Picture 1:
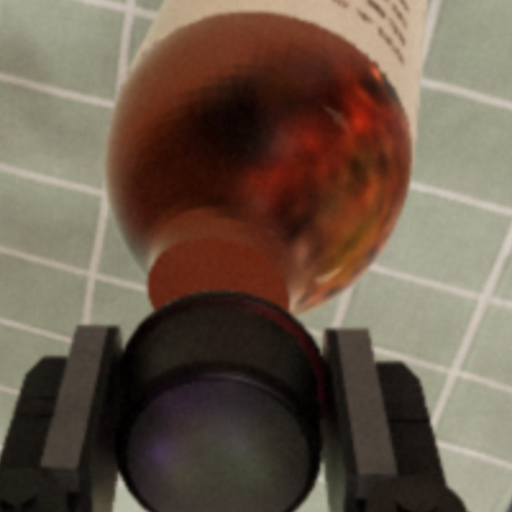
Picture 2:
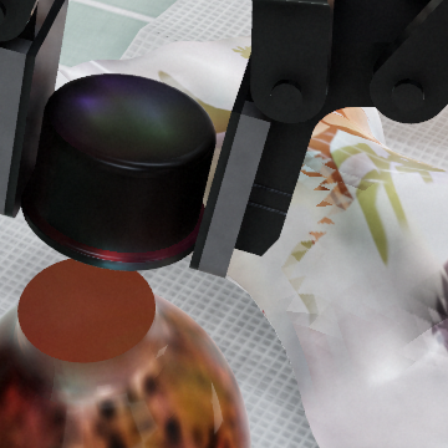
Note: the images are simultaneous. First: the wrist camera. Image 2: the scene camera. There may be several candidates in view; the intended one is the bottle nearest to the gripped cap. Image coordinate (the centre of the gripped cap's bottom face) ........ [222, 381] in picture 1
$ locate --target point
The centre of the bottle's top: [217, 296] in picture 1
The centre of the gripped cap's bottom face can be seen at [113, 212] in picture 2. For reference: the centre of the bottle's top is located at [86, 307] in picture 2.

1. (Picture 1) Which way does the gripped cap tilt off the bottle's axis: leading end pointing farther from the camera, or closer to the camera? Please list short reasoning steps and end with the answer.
Leading end at [222, 381]
20 mm back along its center line: [217, 454]
If it were straight, that would be at [198, 476]
The difference has a component of 22.5 px closer to the camera
At about 4.54 px/mm, that's 22.5 / 4.54 = 5.0 mm
Its rear end leans asin(5.0 / 20) = 14° that way, so its leading end points farther from the camera
Final answer: Farther
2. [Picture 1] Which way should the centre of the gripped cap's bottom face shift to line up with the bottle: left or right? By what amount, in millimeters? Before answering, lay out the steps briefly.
Leading end at [222, 381], bottle at [217, 296]
Gap along the axis ≈ 24.5 mm
Pushed straight on, it lands at [247, 286]
Its miss has a component of 25.8 px right
Scale that way ≈ 5.58 px/mm
Offset = 25.8 / 5.58 = 4.6 mm
Final answer: Left, 4.6 mm
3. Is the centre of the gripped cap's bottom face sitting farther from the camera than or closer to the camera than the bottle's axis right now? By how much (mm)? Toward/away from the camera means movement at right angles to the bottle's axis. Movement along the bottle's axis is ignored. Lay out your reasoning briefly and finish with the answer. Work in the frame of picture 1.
Picture 1: leading end at [222, 381], bottle at [217, 296]
Picture 2: leading end at [113, 212], bottle at [86, 307]
Let g be the gap along the axis, d the offset away from picture 1's camera, and s the offset to the right in picture 1
s ≈ 4.6 mm
In picture 1 it looks 13.0 mm out along the axis: 0.66 g + 0.75 d - 0.01 s = 13.0
In picture 2 it looks 16.6 mm out along the axis: 0.64 g - 0.66 d - 0.4 s = 16.6
Solving: g = 24.5 mm, d = -4.2 mm
Final answer: Closer, 4.2 mm
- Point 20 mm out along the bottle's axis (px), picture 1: [195, 372]
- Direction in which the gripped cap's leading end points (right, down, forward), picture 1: [0.08, -0.37, 0.93]
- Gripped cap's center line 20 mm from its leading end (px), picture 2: [131, 121]
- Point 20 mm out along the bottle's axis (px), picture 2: [81, 237]
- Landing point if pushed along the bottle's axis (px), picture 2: [118, 300]
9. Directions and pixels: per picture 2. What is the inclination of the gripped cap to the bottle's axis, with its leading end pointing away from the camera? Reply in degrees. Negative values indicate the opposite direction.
-10
